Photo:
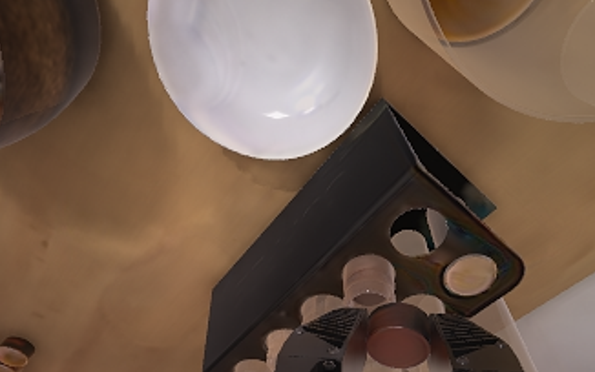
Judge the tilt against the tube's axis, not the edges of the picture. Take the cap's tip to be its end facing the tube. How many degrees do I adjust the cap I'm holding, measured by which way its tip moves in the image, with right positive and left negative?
-8°
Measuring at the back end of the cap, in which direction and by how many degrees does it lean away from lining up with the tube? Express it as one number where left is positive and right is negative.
+8°
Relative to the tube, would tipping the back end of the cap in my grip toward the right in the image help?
Yes
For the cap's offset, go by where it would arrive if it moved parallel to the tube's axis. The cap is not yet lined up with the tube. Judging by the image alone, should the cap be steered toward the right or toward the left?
Toward the left
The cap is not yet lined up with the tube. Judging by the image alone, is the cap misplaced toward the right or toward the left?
Toward the right
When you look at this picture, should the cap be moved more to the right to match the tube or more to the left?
left
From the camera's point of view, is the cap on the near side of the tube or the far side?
The near side.
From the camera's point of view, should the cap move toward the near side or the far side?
Toward the far side.
